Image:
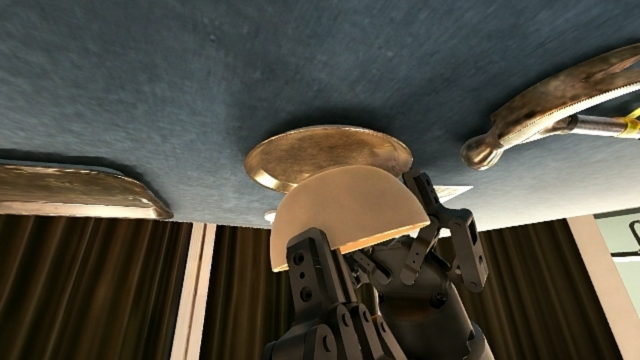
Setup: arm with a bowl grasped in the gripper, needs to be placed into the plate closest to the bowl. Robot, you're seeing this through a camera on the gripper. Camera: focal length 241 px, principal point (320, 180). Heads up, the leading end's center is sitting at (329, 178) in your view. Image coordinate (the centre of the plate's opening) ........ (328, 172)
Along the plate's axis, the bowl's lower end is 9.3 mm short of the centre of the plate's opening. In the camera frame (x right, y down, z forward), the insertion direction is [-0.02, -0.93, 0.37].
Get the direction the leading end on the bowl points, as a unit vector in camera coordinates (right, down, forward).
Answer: [-0.28, -0.90, 0.33]

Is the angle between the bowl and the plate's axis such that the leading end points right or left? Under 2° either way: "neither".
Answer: left

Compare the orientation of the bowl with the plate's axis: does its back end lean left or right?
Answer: right

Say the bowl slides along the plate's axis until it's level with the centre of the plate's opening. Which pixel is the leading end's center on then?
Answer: (328, 168)

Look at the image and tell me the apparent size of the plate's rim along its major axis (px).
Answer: 159

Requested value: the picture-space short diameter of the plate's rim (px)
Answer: 66

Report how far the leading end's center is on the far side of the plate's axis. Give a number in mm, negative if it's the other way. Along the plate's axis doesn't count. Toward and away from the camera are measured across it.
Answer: -9

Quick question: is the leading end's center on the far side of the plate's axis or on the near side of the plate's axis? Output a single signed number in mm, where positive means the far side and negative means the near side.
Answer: -9

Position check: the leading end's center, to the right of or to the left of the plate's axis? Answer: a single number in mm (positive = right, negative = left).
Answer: 0

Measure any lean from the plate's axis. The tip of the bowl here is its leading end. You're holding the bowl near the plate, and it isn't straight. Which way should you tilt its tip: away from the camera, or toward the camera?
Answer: away

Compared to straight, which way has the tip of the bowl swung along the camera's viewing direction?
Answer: Toward the camera

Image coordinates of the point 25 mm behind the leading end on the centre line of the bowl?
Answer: (338, 207)

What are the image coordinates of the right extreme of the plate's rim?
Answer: (405, 169)
